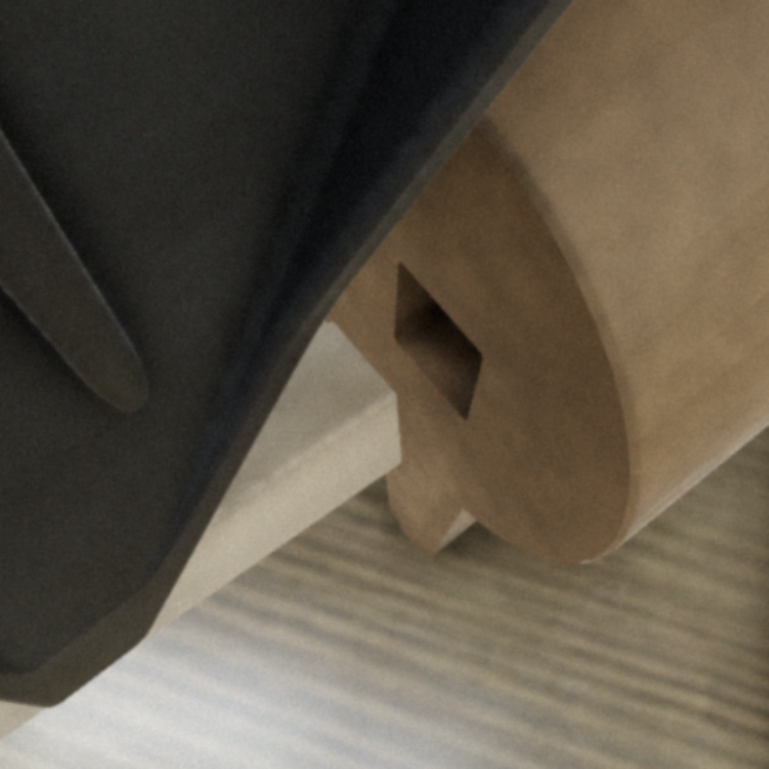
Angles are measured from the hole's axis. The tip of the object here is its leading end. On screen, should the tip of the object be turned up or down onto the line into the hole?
up
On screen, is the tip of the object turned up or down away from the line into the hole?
down
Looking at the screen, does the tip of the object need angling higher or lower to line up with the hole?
Higher
